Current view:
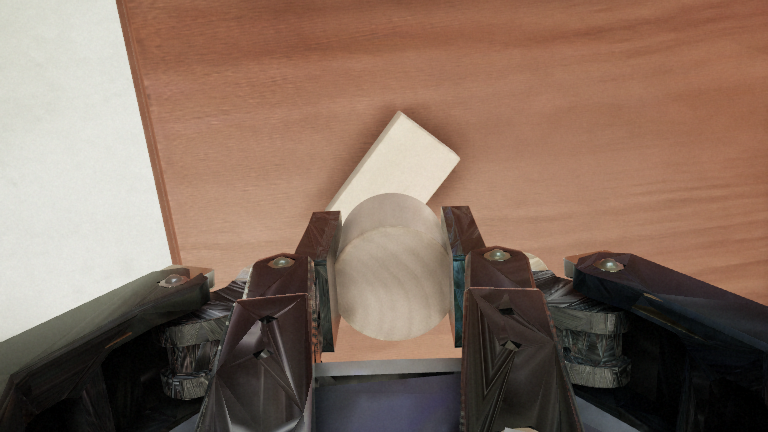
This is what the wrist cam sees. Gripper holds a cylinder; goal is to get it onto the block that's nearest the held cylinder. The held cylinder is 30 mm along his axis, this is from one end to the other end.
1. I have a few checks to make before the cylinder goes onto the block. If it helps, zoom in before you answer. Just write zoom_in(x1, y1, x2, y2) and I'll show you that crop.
zoom_in(180, 0, 570, 390)
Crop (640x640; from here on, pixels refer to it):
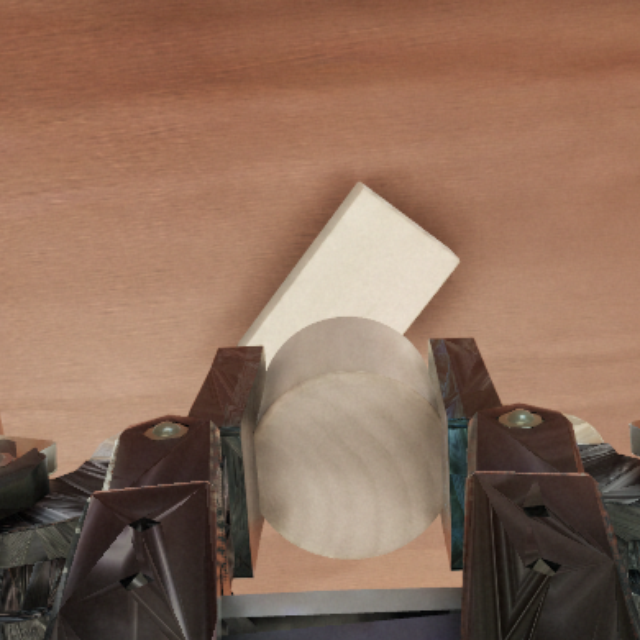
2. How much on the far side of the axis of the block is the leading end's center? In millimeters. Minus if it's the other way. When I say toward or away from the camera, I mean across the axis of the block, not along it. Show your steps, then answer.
Leading end at (347, 397), block at (335, 326)
Gap along the axis ≈ 64.8 mm
Pushed straight on, it lands at (325, 302)
Its miss has a component of 26.3 px nearer to the camera
Scale that way ≈ 4.1 px/mm
Offset = 26.3 / 4.1 = 6.4 mm
Answer: -6.4
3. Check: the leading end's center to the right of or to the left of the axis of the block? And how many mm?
1.0 mm left
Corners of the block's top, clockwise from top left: (364, 187), (462, 261), (309, 455), (212, 390)
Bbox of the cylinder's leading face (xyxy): [262, 315, 432, 474]
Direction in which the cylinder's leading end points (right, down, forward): [0.01, -0.29, 0.96]
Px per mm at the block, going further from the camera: 4.1
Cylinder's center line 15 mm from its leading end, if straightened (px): (355, 431)
